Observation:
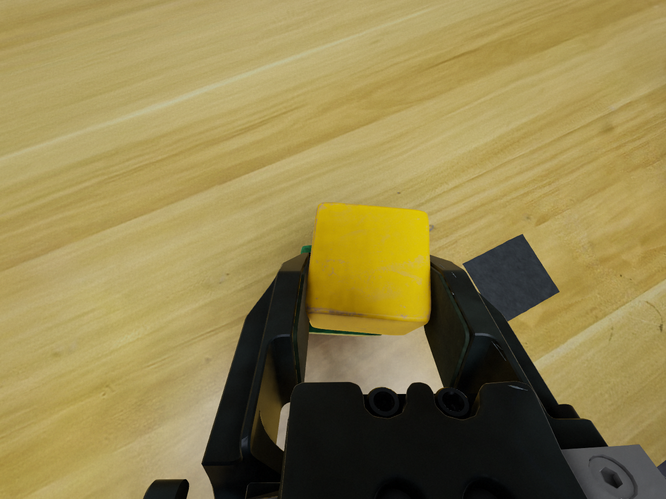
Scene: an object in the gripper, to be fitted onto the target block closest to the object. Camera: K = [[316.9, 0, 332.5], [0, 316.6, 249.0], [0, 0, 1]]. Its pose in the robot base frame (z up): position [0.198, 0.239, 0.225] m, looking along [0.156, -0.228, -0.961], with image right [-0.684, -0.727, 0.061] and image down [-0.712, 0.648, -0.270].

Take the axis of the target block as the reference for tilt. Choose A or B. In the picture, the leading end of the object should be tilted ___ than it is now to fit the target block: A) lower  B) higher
B

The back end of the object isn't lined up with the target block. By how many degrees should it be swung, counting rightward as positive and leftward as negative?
+3°

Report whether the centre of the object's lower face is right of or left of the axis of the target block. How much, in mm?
Right, 8.0 mm

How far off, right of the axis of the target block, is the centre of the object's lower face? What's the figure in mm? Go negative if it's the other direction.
+8.0

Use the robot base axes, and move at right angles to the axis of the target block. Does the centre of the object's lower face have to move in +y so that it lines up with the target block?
Yes

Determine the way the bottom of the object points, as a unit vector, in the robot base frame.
[-0.11, 0.03, -0.99]

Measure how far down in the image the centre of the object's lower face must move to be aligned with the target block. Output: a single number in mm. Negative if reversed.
+0.3

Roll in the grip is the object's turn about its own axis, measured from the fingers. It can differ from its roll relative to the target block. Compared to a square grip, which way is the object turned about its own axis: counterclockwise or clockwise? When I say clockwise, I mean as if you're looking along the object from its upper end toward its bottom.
Clockwise

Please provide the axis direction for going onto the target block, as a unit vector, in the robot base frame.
[0.00, 0.00, -1.00]

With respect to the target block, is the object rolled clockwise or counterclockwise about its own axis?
Clockwise

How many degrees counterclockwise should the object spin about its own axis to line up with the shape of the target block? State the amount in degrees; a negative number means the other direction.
+2
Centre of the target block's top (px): (341, 288)
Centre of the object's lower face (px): (359, 287)
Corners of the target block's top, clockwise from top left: (300, 243), (385, 249), (384, 336), (293, 331)
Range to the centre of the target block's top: 14.6 cm
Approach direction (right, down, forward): [-0.06, 0.27, 0.96]
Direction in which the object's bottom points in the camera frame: [-0.01, 0.36, 0.93]

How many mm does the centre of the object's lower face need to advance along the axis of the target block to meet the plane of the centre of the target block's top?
Unclear when looking along the axis: about 0 to 16 mm. A side view would settle it.
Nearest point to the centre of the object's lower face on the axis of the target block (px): (342, 287)
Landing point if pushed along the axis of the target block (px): (358, 288)
